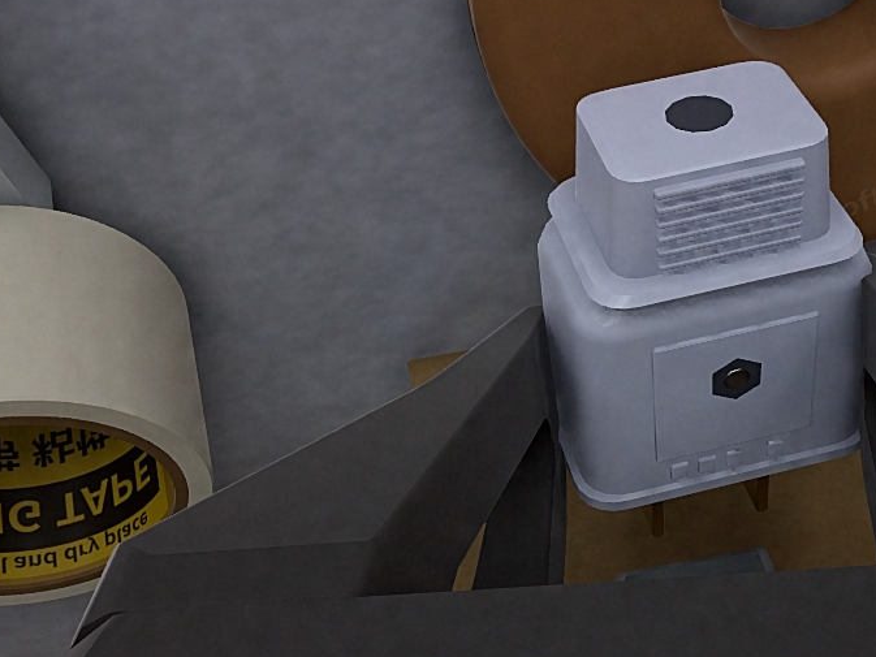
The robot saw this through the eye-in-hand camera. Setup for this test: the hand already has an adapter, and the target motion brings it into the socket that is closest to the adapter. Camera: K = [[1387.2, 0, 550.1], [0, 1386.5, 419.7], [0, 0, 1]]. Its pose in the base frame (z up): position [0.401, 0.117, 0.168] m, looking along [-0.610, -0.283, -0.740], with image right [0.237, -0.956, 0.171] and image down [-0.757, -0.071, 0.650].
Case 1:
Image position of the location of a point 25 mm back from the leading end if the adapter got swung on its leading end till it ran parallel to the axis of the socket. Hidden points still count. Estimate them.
(704, 347)
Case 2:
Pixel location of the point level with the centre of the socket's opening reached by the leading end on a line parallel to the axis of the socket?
(702, 571)
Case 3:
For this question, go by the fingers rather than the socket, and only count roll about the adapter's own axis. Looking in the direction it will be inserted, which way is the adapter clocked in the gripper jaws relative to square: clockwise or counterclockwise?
Counterclockwise
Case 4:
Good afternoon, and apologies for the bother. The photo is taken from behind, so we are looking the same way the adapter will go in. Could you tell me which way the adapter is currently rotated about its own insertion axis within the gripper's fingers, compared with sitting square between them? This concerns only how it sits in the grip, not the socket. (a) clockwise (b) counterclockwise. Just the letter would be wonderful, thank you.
b
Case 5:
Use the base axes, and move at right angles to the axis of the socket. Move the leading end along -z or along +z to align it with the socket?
+z
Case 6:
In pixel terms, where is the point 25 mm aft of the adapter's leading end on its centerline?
(701, 351)
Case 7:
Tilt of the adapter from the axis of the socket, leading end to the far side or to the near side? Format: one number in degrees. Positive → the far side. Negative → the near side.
1
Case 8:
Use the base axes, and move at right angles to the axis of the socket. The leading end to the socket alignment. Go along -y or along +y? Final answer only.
+y
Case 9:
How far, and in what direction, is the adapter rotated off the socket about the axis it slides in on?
4 degrees counterclockwise
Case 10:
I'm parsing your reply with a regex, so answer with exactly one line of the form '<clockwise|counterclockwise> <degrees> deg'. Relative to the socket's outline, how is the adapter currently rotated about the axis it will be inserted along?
counterclockwise 4 deg
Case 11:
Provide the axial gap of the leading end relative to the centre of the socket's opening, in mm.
11.6 mm
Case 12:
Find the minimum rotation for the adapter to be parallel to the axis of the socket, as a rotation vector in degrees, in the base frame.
[0, 1, -1]
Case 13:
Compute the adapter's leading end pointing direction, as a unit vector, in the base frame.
[-0.95, -0.32, -0.02]
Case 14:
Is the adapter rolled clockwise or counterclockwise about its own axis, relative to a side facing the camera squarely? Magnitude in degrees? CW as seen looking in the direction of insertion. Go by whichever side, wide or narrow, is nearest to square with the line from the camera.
counterclockwise, 18 deg
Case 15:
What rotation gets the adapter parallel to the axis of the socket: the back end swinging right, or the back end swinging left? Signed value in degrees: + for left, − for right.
-1
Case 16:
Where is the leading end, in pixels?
(703, 507)
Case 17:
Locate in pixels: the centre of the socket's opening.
(700, 590)
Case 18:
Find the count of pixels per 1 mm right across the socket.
8.0
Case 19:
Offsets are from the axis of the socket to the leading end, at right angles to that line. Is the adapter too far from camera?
Yes
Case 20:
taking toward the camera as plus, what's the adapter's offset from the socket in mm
-3.2 mm
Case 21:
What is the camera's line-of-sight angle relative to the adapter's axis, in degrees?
43 deg
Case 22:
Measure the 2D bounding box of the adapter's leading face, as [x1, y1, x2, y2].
[638, 475, 769, 539]
